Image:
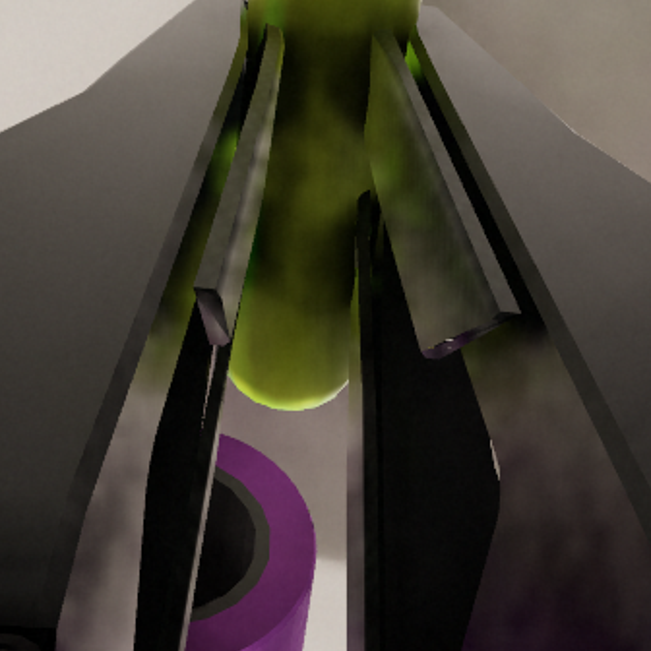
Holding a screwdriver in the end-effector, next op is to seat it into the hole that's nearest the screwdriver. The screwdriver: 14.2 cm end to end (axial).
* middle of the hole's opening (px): (164, 536)
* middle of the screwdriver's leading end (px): (287, 381)
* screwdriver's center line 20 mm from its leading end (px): (309, 195)
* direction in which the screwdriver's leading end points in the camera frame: [-0.12, 0.87, 0.48]
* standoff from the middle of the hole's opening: 18.1 mm
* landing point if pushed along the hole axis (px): (268, 527)
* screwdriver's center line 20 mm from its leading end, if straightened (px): (310, 193)
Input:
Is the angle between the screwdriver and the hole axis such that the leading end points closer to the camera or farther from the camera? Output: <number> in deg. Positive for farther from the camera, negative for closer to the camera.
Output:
0.4
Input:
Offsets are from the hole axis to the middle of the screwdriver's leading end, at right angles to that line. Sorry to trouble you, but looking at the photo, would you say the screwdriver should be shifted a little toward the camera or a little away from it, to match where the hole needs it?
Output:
toward
